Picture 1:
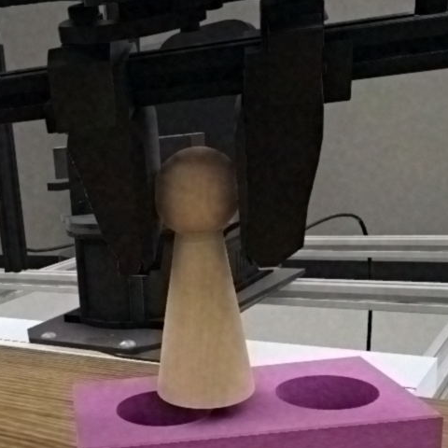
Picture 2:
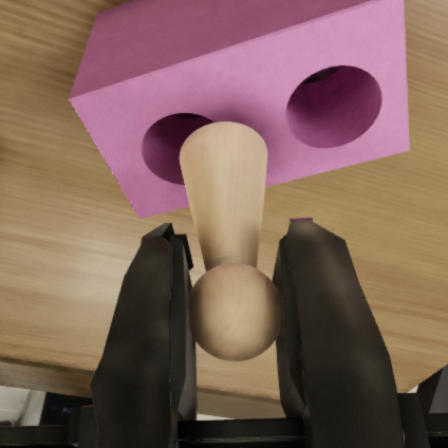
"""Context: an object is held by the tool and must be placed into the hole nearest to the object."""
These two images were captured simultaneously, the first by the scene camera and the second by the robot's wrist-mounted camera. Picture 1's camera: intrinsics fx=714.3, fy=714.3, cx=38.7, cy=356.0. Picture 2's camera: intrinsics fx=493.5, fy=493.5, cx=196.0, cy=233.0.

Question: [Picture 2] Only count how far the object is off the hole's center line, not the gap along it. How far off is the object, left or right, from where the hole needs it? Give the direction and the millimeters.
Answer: 11 mm right

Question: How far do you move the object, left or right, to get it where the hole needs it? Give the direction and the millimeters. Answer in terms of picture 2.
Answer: 11 mm left

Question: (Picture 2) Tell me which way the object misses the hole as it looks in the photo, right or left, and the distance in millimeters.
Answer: Right, 11 millimeters

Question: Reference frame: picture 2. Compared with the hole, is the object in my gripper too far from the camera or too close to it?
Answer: It's too close to the camera.

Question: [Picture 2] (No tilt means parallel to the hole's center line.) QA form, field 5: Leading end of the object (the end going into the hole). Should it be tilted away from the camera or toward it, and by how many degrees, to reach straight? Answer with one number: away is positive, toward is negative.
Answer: 3°
